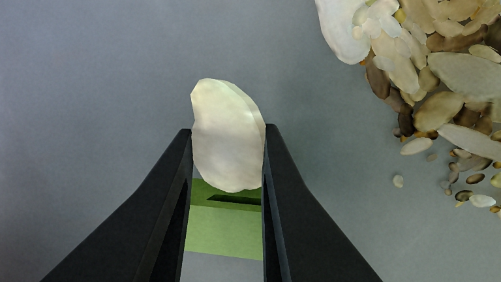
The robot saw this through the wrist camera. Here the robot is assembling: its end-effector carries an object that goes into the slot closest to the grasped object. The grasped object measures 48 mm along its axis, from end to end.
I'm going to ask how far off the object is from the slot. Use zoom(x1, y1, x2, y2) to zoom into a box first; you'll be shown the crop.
zoom(150, 20, 370, 240)
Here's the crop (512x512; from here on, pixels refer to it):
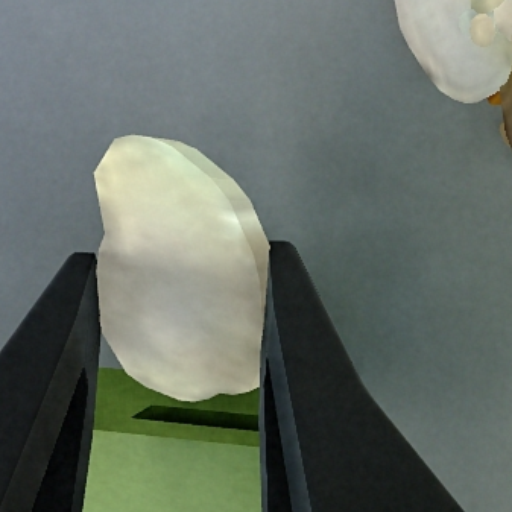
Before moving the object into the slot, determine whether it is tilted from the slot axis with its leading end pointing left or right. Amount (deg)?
0 degrees
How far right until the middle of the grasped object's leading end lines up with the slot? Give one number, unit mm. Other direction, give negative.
1.6
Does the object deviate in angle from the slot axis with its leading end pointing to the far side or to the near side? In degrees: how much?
Far side, 1 degree
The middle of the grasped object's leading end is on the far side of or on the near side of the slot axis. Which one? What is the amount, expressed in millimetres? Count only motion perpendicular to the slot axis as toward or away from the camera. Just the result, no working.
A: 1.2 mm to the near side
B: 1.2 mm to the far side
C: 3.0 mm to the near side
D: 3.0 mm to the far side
C
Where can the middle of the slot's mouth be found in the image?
[212, 418]
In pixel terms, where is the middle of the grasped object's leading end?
[198, 398]
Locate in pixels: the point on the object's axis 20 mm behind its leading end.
[183, 305]
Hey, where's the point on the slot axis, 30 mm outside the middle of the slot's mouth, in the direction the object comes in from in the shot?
[192, 281]
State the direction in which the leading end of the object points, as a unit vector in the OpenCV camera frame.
[0.07, 0.72, 0.69]
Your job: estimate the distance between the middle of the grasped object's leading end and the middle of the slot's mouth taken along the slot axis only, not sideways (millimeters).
9.0 mm
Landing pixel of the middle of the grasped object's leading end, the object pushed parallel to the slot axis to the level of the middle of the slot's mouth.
[204, 434]
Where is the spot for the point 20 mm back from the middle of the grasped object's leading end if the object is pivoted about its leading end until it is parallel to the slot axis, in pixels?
[183, 303]
